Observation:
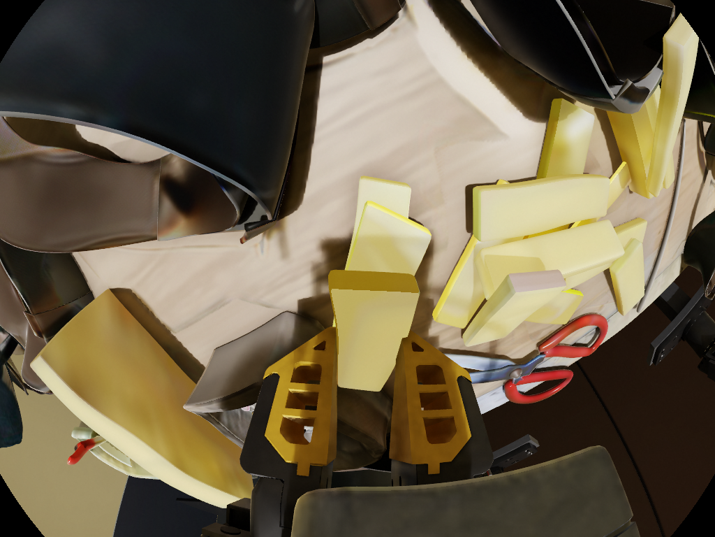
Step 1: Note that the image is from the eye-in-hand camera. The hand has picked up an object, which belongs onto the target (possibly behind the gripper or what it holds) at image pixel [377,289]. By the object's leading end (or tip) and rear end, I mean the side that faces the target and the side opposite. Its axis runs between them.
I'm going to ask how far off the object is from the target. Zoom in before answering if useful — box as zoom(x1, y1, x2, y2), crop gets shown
zoom(200, 140, 500, 440)
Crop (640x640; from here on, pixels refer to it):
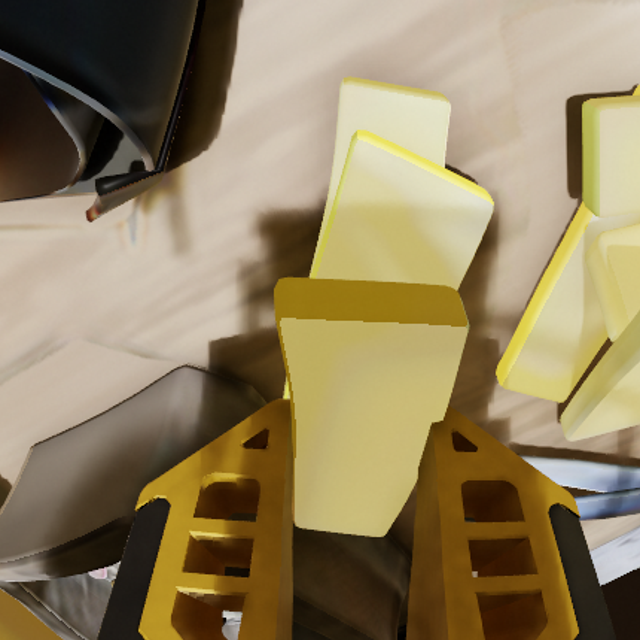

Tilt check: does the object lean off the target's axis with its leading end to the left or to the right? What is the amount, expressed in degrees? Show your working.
Leading end at (355, 426)
10 mm back along its center line: (355, 465)
If it were straight, that would be at (359, 459)
The difference has a component of 4.5 px to the left
At about 4.61 px/mm, that's 4.5 / 4.61 = 1.0 mm
Its rear end leans asin(1.0 / 10) = 6° that way, so its leading end points to the right
So: Right, 6 degrees

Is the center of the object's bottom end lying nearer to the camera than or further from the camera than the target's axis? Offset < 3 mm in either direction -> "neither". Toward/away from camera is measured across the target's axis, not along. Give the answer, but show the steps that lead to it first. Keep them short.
Leading end at (355, 426), target at (378, 319)
Gap along the axis ≈ 11.8 mm
Pushed straight on, it lands at (351, 390)
Its miss has a component of 66.2 px further from the camera
Scale that way ≈ 3.28 px/mm
Offset = 66.2 / 3.28 = 20.2 mm
So: Further

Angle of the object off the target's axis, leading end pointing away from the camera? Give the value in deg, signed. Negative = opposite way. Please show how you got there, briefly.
Leading end at (355, 426)
10 mm back along its center line: (355, 465)
If it were straight, that would be at (359, 459)
The difference has a component of 6.3 px further from the camera
At about 2.9 px/mm, that's 6.3 / 2.9 = 2.2 mm
Its rear end leans asin(2.2 / 10) = 13° that way, so its leading end points nearer to the camera
So: -13

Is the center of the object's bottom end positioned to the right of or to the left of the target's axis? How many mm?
Left, 8.7 mm

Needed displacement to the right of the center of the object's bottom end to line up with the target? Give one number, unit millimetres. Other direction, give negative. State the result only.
8.7
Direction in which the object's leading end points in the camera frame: [0.01, -0.72, 0.70]
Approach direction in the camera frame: [-0.06, -0.54, 0.84]
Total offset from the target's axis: 22.0 mm
